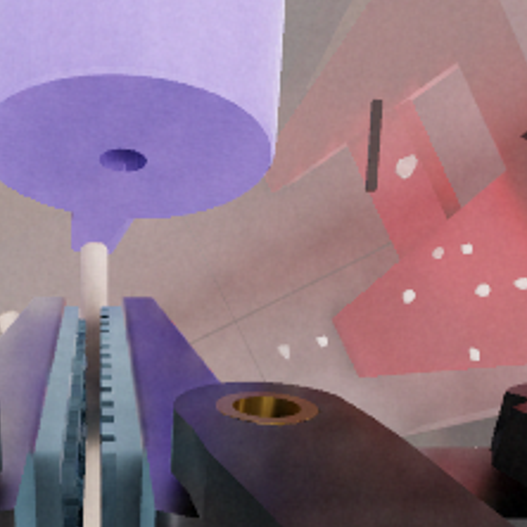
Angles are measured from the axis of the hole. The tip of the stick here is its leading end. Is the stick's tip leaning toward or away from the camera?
It's leaning away from the camera.

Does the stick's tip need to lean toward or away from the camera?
It needs to lean toward the camera.

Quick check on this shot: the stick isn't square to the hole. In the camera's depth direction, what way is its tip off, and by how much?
Away from the camera, 2°

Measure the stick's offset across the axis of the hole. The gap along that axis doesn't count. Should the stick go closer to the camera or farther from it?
Closer

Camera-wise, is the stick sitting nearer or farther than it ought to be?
farther

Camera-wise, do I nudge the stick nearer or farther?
nearer

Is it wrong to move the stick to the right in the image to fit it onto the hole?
No

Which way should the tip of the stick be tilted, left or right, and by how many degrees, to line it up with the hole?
Right, 3 degrees

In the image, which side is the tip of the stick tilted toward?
Left
